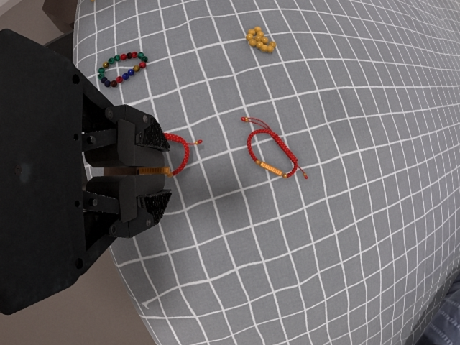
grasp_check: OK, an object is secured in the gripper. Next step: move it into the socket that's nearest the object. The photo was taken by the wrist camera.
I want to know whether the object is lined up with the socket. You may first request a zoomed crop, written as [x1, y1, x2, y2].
[100, 120, 200, 220]
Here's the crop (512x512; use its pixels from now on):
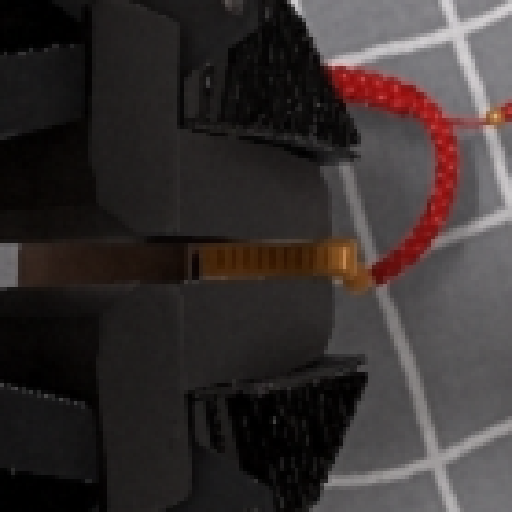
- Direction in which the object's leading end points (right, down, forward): [-1.00, 0.00, 0.07]
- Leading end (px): [203, 259]
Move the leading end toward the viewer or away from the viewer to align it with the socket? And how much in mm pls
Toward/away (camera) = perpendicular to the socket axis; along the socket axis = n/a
Can't tell exactly from this view: probably between 7.0 mm toward and 4.0 mm away. A closer look or another angle would help.
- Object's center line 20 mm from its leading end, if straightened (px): [308, 259]
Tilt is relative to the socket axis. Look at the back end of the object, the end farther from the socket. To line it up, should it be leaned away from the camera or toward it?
Away
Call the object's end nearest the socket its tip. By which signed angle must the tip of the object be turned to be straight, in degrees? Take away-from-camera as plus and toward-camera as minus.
-11.3°
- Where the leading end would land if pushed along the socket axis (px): [195, 259]
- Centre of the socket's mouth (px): [195, 274]
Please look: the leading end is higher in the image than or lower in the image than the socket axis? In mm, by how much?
2.7 mm higher
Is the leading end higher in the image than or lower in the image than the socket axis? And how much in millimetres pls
2.7 mm higher
